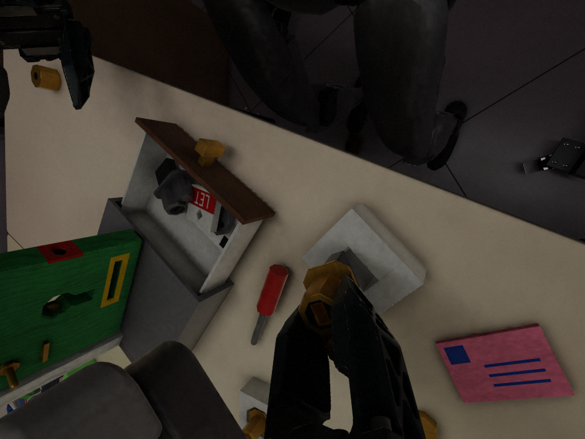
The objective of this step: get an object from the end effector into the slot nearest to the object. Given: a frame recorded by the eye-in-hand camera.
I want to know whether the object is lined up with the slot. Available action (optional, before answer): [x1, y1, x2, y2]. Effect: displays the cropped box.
[260, 200, 390, 330]
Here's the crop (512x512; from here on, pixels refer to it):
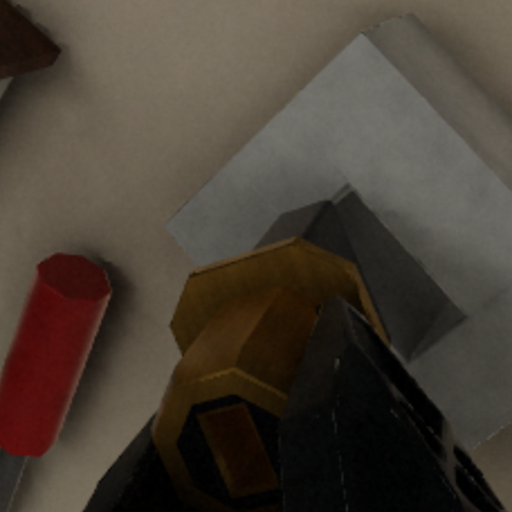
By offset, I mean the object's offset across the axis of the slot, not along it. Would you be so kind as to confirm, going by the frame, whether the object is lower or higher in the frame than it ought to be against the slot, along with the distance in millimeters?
Higher, 4.9 mm
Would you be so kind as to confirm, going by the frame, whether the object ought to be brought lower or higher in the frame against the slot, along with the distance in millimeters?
Lower, 4.9 mm
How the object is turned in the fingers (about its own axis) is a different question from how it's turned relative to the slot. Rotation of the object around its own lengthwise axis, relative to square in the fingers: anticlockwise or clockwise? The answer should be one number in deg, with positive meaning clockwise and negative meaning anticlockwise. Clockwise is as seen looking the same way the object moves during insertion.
14
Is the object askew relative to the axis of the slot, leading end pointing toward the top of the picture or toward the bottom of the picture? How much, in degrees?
2° up
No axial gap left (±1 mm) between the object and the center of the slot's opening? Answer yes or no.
No
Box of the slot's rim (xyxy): [295, 184, 467, 361]
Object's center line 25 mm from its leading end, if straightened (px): [280, 331]
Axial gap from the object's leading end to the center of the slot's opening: 18.9 mm
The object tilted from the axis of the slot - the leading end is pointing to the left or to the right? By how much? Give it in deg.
7° left
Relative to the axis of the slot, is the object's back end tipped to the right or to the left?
Right
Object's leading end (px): [335, 277]
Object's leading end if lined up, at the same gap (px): [345, 308]
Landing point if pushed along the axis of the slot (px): [369, 244]
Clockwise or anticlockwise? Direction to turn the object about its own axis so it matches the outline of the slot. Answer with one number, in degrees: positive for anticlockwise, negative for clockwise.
22
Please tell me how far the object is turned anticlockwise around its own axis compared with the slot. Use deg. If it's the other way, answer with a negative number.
-22
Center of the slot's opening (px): [378, 272]
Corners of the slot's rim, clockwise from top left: [295, 232], [348, 184], [467, 316], [409, 361]
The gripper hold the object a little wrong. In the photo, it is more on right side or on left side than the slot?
Left side
